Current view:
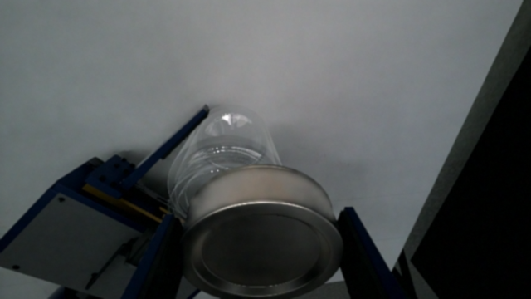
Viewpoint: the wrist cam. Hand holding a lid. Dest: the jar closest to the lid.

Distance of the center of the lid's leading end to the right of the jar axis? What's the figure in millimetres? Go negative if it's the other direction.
17.8
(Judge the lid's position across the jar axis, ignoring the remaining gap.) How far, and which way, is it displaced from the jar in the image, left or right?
17.8 mm right
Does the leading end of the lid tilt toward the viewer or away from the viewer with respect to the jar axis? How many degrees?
toward, 2°
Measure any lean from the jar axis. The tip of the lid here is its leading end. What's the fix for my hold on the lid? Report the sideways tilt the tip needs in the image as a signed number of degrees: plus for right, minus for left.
-4°
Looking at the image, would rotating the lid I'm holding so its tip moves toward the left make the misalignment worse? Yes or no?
No
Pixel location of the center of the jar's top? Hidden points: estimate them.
(226, 216)
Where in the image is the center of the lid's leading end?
(261, 223)
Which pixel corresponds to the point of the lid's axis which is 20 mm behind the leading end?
(261, 262)
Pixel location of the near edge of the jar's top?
(223, 168)
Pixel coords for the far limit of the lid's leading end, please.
(259, 264)
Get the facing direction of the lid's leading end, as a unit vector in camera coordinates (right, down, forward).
[-0.04, -0.48, 0.88]
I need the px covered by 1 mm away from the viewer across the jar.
1.4
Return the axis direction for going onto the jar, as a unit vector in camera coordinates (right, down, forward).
[-0.12, -0.44, 0.89]
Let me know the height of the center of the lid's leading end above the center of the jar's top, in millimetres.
6.4 mm
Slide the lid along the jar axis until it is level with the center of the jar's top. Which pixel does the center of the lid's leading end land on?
(259, 213)
